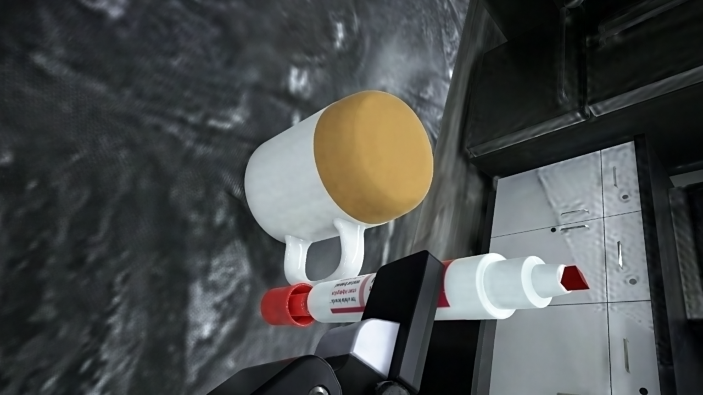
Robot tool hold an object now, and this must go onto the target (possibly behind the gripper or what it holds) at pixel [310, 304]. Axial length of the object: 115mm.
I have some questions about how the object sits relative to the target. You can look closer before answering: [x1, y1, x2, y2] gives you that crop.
[270, 240, 390, 360]
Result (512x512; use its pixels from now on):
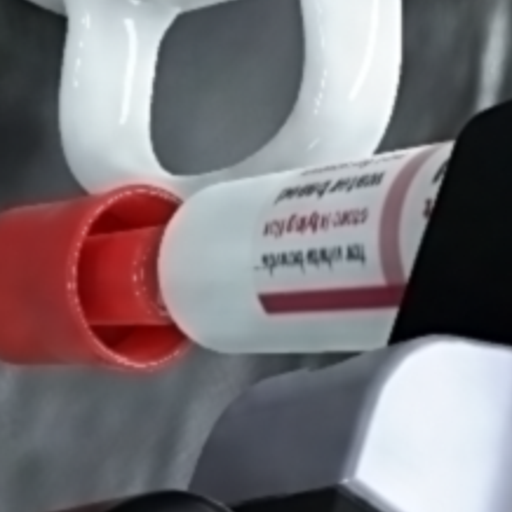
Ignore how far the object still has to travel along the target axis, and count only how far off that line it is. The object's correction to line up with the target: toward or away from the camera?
Toward
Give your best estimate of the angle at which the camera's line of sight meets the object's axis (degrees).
29°
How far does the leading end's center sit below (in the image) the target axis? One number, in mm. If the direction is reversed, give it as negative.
-0.2
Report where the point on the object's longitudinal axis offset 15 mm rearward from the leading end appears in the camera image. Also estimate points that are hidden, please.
(306, 259)
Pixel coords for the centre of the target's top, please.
(172, 273)
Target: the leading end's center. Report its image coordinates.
(229, 267)
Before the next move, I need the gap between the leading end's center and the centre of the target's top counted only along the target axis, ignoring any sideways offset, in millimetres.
2.0 mm
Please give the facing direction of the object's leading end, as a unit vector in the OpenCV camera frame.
[-0.54, 0.25, 0.80]
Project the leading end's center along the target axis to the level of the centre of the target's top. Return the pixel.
(217, 268)
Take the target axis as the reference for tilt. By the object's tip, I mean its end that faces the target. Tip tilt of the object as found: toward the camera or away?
As found, the tip is tilted 9° away from the camera.
